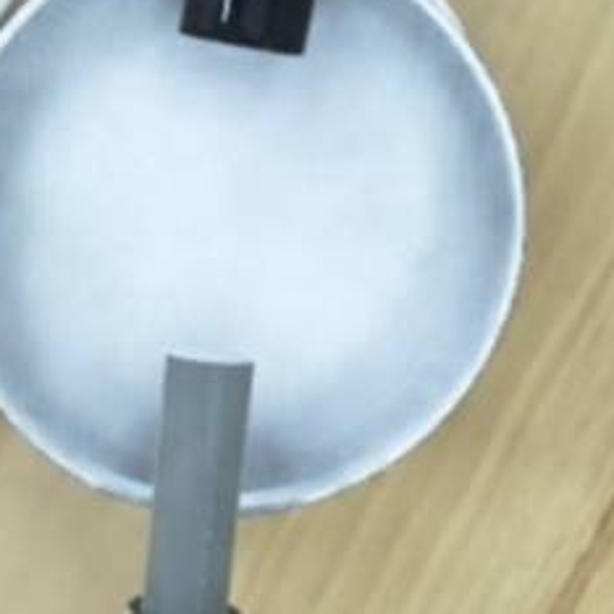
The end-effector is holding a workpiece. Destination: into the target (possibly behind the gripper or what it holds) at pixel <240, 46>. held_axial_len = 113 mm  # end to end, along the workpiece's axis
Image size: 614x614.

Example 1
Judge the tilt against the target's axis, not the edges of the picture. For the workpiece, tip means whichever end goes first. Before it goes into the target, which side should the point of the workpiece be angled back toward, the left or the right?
It should be angled back toward the right.
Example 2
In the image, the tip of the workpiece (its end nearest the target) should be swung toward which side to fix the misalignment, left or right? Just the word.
right
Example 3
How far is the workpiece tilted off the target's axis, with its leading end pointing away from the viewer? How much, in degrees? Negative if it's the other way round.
1.7
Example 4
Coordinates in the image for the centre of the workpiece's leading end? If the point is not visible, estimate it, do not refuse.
x=210, y=355
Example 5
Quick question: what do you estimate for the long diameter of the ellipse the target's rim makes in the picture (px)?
107 px
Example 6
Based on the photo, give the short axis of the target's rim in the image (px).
1 px
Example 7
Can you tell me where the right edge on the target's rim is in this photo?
x=293, y=56
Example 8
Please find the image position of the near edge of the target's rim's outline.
x=240, y=46
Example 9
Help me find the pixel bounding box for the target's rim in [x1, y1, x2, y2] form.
[188, 36, 293, 56]
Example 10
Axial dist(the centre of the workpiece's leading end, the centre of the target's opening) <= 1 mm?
No
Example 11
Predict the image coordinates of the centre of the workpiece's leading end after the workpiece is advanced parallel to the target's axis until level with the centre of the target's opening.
x=268, y=51
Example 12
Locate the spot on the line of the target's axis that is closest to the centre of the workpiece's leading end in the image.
x=184, y=347
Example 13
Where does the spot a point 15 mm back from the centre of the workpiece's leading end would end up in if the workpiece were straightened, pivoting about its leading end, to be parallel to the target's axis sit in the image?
x=183, y=498
